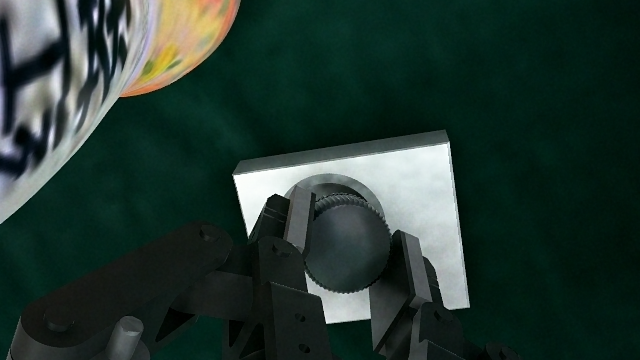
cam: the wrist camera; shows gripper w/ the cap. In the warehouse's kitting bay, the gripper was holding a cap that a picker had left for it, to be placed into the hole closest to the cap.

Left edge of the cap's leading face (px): [293, 232]
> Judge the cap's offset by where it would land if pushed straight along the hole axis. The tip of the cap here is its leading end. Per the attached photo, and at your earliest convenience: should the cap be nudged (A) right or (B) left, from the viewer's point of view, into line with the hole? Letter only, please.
B
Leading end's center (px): [338, 237]
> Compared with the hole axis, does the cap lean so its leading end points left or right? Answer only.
Left
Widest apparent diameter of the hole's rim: 90 px
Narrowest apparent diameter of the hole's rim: 81 px
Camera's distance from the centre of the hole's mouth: 22.6 cm
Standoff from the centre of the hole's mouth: 10 mm
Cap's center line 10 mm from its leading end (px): [343, 243]
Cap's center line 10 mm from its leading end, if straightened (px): [336, 251]
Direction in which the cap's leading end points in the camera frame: [-0.12, -0.10, 0.99]
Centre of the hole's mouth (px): [330, 225]
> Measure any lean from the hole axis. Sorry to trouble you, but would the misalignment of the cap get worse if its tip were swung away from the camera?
Yes
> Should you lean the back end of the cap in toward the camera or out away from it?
away
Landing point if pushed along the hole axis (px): [340, 225]
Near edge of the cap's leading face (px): [342, 192]
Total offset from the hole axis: 3 mm
